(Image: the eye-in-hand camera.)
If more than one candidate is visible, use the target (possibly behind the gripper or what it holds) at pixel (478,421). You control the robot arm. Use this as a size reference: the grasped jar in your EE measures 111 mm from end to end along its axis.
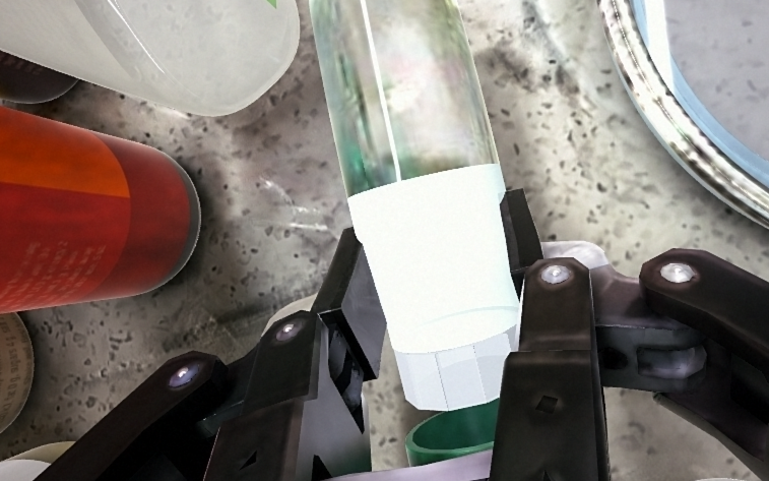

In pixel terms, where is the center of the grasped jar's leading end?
(470, 378)

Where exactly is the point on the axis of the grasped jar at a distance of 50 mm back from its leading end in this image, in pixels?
(428, 201)

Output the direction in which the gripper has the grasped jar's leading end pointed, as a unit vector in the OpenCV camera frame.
[0.23, 0.97, 0.04]

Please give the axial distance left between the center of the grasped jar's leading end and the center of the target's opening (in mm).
12 mm

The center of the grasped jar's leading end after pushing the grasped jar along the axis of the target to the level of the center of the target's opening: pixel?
(481, 424)

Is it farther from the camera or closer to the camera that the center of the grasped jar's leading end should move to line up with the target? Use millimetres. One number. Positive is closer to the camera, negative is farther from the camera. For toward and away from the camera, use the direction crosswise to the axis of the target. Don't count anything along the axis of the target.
-3

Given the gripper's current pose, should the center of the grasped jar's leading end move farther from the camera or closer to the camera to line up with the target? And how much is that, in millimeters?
farther, 3 mm

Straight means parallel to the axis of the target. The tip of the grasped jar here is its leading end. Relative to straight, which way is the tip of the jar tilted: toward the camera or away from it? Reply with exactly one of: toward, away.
away

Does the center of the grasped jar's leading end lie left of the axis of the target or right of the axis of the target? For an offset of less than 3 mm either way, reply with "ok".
ok

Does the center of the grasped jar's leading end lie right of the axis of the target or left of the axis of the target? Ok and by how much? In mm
0 mm
